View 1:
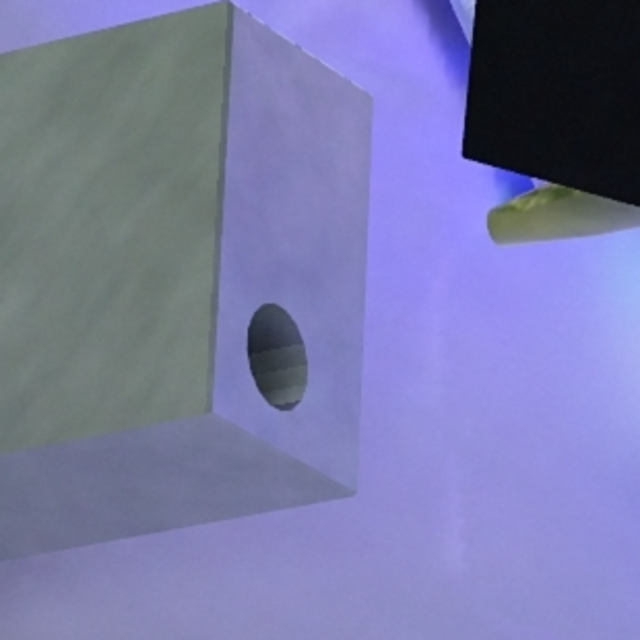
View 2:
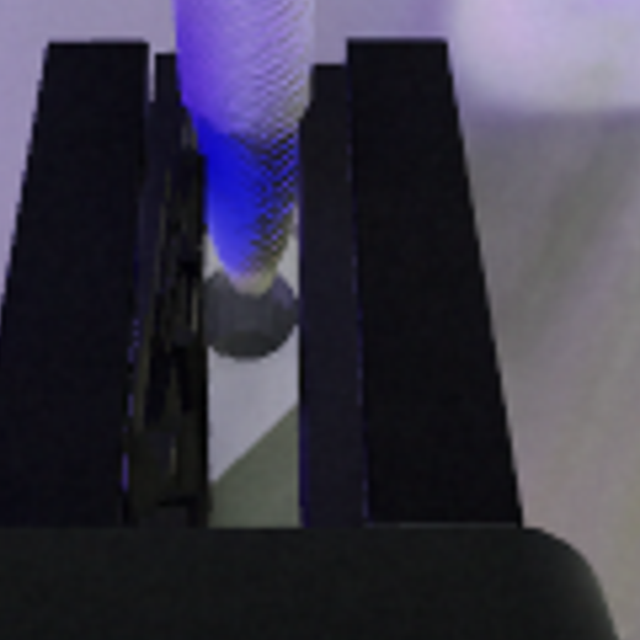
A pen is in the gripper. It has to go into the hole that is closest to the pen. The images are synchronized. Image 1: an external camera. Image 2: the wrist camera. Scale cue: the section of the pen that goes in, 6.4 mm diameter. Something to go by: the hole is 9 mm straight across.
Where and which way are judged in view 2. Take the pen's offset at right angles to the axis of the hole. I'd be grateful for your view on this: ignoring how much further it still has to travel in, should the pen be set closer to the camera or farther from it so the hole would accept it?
farther
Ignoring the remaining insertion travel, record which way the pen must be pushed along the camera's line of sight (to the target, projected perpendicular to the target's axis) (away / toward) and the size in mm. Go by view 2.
Away, 7.2 mm
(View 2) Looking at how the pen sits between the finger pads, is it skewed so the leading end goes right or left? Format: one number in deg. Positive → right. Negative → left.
0
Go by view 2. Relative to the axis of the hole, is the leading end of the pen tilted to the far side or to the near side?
Far side
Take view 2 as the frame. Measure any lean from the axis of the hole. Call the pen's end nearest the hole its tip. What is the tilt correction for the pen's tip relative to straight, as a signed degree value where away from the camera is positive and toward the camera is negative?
-3°
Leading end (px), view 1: [492, 229]
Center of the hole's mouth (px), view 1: [277, 357]
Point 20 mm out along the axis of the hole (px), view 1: [483, 315]
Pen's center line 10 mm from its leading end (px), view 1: [597, 200]
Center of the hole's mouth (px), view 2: [245, 310]
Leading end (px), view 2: [251, 278]
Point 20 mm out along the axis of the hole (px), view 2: [246, 213]
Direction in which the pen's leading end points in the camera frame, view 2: [0.00, 0.34, 0.94]
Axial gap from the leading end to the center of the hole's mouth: 24.0 mm
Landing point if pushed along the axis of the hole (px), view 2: [249, 390]
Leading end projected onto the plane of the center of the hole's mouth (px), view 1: [244, 280]
